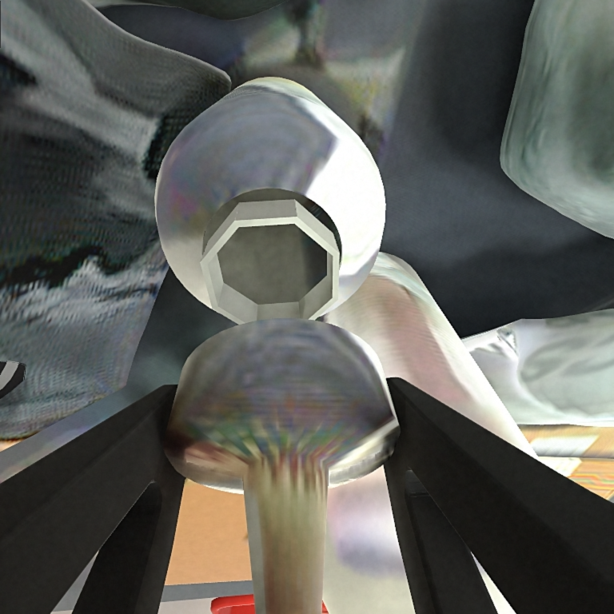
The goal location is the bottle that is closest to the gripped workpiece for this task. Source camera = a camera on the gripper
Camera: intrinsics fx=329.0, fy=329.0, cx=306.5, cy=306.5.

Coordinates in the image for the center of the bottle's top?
(272, 282)
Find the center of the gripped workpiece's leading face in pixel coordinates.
(284, 385)
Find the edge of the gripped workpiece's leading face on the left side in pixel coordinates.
(182, 388)
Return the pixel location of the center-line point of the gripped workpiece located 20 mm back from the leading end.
(286, 502)
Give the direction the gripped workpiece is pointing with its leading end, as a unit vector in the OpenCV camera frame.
[-0.07, -0.67, 0.74]
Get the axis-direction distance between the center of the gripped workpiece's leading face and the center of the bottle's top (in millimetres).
21
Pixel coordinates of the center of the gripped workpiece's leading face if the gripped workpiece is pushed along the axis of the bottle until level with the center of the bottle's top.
(282, 317)
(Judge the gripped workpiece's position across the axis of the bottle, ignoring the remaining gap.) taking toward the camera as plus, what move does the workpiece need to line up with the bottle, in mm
+10 mm
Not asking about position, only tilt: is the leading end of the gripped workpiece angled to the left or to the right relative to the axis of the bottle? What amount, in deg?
0 degrees
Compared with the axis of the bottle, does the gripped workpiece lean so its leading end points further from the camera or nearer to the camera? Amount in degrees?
5 degrees nearer
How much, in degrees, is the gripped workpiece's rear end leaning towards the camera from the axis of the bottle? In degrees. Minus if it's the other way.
-5
